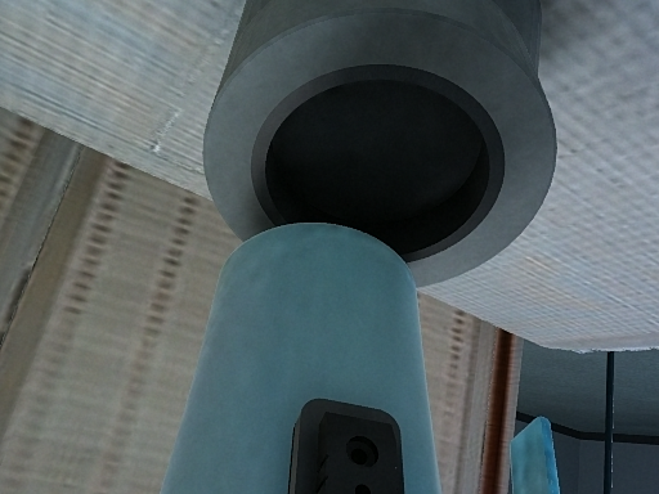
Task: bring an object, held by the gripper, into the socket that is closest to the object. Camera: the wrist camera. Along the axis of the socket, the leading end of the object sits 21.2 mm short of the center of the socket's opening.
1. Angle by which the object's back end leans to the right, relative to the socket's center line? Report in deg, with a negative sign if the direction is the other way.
1
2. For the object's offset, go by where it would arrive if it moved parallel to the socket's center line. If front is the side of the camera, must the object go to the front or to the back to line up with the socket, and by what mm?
To the front, 33.1 mm.
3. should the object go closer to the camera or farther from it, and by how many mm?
closer to the camera, 33.1 mm
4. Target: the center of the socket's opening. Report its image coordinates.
(375, 180)
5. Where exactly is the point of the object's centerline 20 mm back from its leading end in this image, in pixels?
(314, 336)
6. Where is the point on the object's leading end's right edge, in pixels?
(412, 293)
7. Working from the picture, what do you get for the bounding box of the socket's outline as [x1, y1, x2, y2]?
[265, 79, 489, 257]
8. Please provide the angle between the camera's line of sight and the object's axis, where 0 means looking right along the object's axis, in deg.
48
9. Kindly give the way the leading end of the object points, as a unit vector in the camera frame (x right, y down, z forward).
[0.04, -0.70, 0.72]
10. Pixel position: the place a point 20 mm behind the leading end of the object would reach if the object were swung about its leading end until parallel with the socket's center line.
(313, 337)
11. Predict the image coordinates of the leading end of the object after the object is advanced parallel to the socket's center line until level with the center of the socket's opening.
(321, 247)
